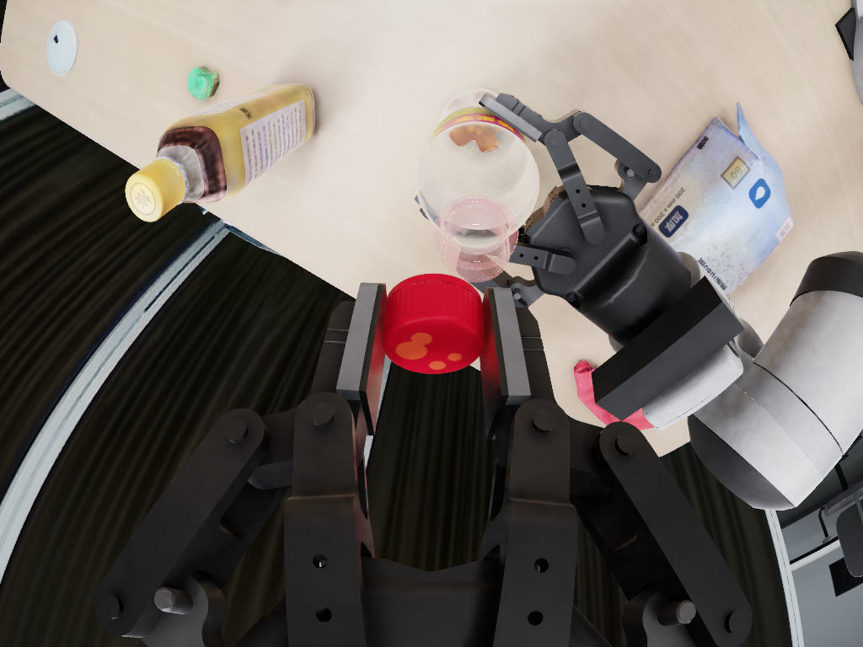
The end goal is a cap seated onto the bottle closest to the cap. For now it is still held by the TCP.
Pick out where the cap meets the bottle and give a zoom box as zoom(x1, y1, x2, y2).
zoom(340, 160, 570, 390)
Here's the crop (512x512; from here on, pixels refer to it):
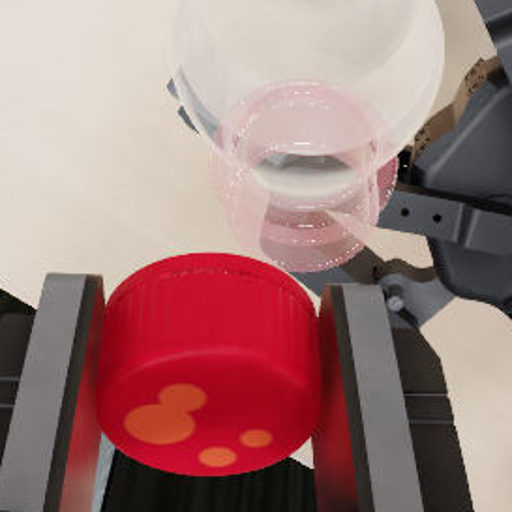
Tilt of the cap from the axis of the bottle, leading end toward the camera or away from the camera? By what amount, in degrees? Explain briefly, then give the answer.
Leading end at (209, 327)
10 mm back along its center line: (209, 386)
If it were straight, that would be at (202, 376)
The difference has a component of 10.3 px away from the camera
At about 5.71 px/mm, that's 10.3 / 5.71 = 1.8 mm
Its rear end leans asin(1.8 / 10) = 10° that way, so its leading end points toward the camera
Answer: Toward, 10°
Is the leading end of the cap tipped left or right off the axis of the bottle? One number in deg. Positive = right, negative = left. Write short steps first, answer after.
Leading end at (209, 327)
10 mm back along its center line: (209, 386)
If it were straight, that would be at (202, 376)
The difference has a component of 6.9 px right
At about 7.77 px/mm, that's 6.9 / 7.77 = 0.9 mm
Its rear end leans asin(0.9 / 10) = 5° that way, so its leading end points left
Answer: -5
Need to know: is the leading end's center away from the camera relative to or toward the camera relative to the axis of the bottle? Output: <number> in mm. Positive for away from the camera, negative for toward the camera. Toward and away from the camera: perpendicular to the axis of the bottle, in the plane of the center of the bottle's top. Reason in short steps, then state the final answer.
Leading end at (209, 327), bottle at (301, 211)
Gap along the axis ≈ 27.6 mm
Pushed straight on, it lands at (225, 220)
Its miss has a component of 15.5 px away from the camera
Scale that way ≈ 5.28 px/mm
Offset = 15.5 / 5.28 = 2.9 mm
Answer: 2.9
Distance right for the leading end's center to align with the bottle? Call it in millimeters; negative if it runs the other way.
12.2
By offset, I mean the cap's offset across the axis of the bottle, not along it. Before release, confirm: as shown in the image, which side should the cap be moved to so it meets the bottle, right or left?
Right
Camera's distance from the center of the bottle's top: 13.9 cm
